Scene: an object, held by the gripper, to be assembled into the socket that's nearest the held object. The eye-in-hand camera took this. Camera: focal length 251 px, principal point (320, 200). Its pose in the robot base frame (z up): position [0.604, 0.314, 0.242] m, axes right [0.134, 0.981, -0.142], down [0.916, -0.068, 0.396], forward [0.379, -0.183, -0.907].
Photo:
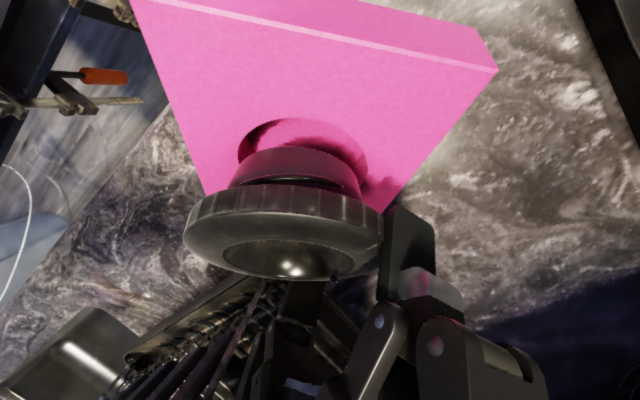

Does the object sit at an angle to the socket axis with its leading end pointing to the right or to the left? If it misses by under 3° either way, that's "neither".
neither

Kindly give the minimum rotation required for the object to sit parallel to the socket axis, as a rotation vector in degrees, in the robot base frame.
[0, -2, 0]

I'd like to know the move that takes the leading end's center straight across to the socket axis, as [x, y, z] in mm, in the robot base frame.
[2.1, 1.8, -1.4]

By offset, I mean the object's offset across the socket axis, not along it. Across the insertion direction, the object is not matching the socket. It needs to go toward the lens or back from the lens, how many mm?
Back from the lens, 1.8 mm.

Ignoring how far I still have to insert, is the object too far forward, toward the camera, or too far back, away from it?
It's too far forward.

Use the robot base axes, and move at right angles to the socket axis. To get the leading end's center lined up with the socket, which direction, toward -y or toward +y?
+y
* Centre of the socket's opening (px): (303, 169)
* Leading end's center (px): (297, 186)
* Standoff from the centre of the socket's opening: 13.3 mm
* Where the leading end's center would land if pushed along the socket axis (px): (299, 166)
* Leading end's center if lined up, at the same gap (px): (302, 188)
